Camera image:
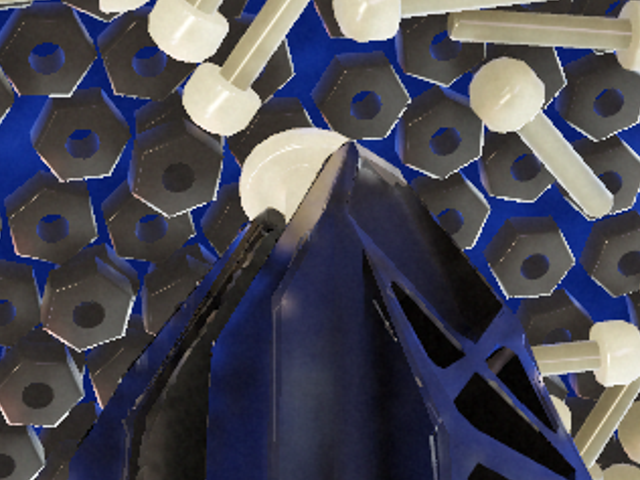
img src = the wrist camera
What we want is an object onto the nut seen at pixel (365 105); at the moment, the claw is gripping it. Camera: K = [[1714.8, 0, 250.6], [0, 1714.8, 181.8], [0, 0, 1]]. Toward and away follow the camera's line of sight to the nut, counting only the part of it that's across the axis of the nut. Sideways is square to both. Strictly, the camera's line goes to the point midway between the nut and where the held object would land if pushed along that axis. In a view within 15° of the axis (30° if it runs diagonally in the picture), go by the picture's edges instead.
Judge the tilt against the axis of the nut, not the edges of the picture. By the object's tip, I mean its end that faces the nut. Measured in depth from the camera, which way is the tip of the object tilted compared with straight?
Toward the camera
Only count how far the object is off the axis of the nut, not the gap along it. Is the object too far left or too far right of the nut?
left
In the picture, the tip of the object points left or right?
right
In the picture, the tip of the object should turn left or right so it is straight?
left
